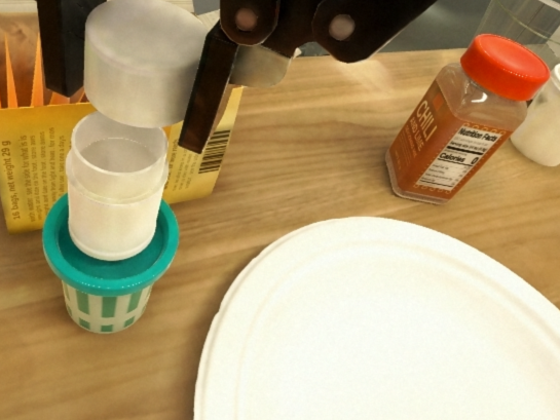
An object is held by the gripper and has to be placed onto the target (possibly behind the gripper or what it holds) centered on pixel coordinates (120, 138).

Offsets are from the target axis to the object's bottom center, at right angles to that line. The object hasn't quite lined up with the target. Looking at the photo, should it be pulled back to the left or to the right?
It should be pulled back to the left.
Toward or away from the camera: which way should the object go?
Toward the camera
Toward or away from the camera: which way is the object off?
Away from the camera
